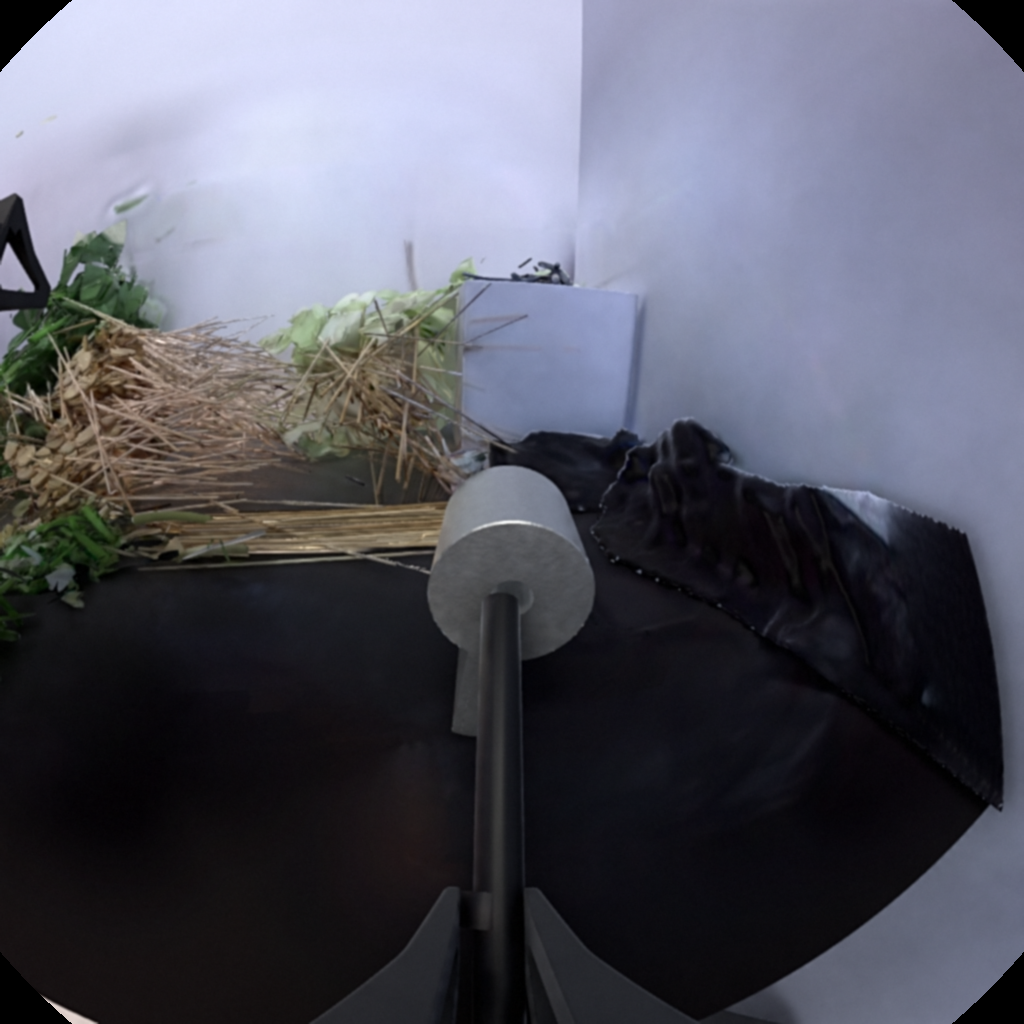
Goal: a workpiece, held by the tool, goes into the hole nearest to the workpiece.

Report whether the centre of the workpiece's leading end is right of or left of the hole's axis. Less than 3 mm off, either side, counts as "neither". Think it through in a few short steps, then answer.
Leading end at (500, 603), hole at (511, 598)
Gap along the axis ≈ 2.4 mm
Pushed straight in, it lands at (500, 599)
Its miss has a component of 11.3 px left
Scale that way ≈ 2.98 px/mm
Offset = 11.3 / 2.98 = 3.8 mm
Answer: left
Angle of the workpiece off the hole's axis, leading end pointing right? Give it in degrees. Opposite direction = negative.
+2
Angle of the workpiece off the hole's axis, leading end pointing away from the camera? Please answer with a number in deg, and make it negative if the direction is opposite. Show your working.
If it were straight, the workpiece would be seen about 34° from end-on
It's seen about 54° from end-on
Its rear end leans 54 - 34 = 20° away from the camera, so its leading end points toward the camera
Answer: -20
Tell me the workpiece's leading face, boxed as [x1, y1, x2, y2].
[482, 592, 519, 613]
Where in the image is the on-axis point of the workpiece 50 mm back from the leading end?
(498, 748)
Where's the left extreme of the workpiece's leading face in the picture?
(482, 603)
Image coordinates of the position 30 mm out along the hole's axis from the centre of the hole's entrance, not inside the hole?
(515, 656)
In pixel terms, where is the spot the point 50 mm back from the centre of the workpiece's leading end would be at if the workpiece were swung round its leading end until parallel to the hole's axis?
(504, 715)
